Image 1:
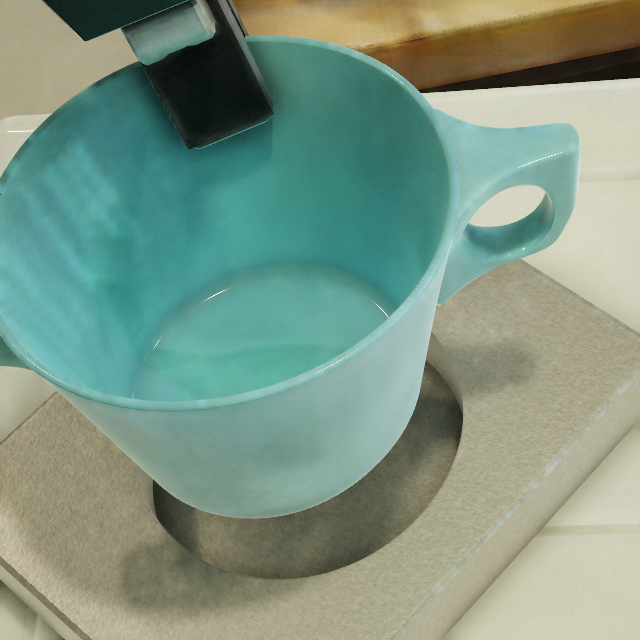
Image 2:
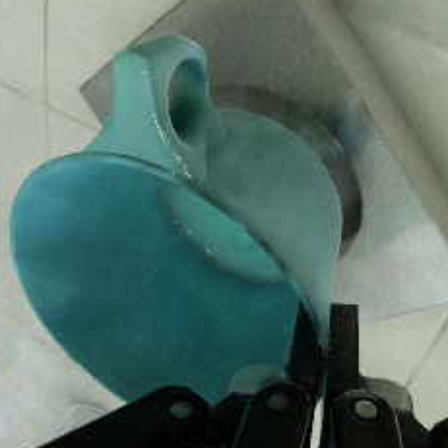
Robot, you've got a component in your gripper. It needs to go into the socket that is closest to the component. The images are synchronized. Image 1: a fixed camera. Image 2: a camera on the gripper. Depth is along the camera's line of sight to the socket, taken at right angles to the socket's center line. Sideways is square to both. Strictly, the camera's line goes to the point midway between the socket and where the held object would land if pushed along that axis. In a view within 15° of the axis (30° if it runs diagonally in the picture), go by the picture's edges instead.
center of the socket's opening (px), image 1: (299, 424)
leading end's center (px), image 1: (277, 393)
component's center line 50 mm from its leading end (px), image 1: (235, 252)
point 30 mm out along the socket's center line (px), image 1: (278, 355)
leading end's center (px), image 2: (247, 197)
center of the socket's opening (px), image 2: (259, 186)
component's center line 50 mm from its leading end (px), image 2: (175, 289)
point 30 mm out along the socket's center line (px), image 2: (217, 231)
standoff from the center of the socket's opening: 12.3 mm
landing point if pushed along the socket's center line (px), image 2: (263, 180)
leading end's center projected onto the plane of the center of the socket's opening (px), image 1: (285, 420)
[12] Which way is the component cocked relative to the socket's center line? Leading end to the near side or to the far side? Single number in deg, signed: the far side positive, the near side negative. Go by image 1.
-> -4.0
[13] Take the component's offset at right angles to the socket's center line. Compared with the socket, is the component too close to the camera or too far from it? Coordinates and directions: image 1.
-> Too far
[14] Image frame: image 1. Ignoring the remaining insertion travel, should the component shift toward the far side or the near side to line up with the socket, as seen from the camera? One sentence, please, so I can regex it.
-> It should shift toward the near side.
